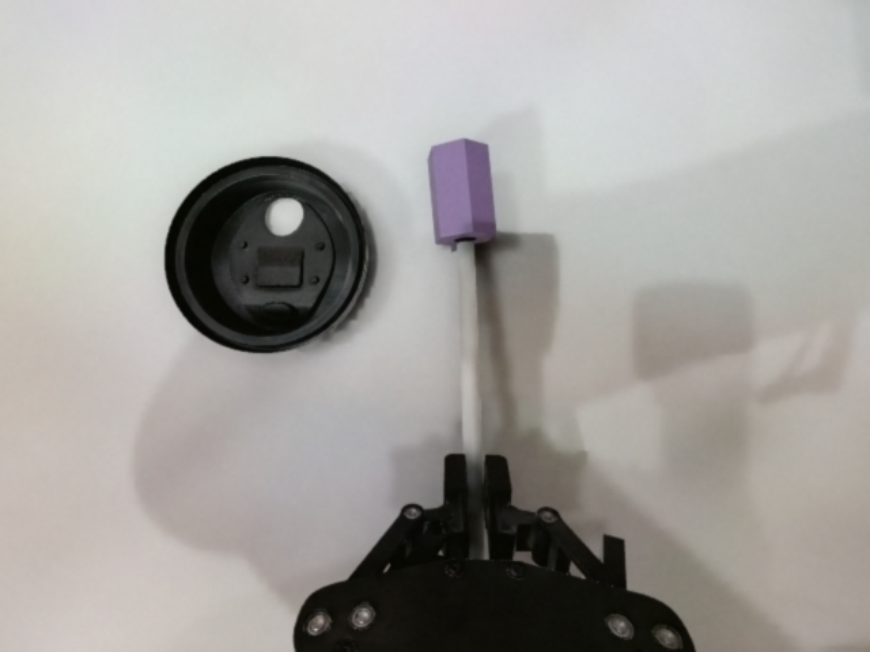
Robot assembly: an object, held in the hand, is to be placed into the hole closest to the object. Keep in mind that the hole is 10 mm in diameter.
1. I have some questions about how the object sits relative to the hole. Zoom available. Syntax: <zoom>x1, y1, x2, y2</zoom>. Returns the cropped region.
<zoom>400, 190, 540, 330</zoom>
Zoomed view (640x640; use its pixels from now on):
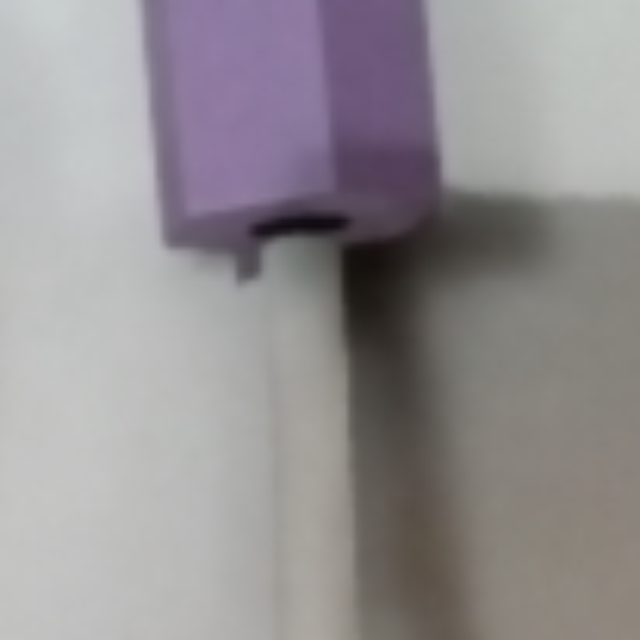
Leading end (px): (301, 251)
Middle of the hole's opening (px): (299, 226)
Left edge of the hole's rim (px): (246, 231)
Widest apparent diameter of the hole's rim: 106 px
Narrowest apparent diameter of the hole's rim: 22 px
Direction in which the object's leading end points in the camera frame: [0.00, -0.96, 0.29]
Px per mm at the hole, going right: 10.7
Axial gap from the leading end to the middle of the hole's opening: 1.0 mm
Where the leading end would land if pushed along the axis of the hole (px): (300, 241)

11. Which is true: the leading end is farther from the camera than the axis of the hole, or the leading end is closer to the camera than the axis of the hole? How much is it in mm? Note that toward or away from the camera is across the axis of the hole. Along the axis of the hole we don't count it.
Hard to tell from this view: probably between 5.0 mm farther and 17.0 mm farther. I'd look again from closer, or from another side.

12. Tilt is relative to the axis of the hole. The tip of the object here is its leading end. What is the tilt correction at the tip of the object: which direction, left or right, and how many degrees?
Left, 4°

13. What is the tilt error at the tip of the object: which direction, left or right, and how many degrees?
Right, 4°

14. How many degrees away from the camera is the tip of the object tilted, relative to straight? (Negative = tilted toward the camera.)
16°

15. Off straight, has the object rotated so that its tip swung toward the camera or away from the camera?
Away from the camera
